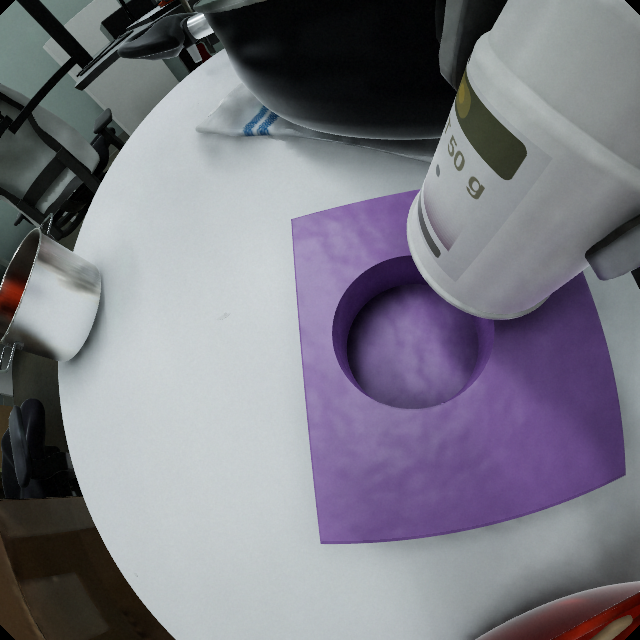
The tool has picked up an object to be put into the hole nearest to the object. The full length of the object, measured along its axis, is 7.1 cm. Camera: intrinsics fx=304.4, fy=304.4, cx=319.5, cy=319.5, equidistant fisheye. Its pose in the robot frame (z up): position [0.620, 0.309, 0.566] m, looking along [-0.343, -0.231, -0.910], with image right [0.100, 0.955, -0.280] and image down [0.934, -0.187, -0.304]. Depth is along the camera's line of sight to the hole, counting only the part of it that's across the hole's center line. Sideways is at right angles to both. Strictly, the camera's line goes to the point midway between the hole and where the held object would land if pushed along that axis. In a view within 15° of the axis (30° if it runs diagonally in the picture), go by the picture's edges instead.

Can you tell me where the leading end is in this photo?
[487, 239]

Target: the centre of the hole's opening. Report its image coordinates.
[413, 326]

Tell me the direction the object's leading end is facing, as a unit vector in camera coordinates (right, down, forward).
[0.13, 0.20, 0.97]

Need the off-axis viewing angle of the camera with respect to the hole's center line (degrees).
16°

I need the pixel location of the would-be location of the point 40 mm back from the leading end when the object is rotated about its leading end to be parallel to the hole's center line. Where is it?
[522, 121]

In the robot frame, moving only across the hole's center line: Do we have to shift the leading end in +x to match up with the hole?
yes

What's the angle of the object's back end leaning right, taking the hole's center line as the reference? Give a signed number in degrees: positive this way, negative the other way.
11

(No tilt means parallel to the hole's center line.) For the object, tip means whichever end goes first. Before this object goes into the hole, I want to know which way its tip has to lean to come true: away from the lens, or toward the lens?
Toward the lens

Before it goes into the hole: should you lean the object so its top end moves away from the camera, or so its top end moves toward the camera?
away

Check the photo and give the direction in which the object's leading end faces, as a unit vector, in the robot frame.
[-0.14, -0.14, -0.98]

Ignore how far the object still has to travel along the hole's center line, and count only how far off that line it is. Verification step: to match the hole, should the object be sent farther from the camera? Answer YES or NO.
NO

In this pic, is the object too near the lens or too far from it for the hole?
Too far

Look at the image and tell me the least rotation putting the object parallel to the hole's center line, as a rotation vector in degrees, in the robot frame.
[8, -8, 0]

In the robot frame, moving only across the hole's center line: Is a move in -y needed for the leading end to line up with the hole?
yes
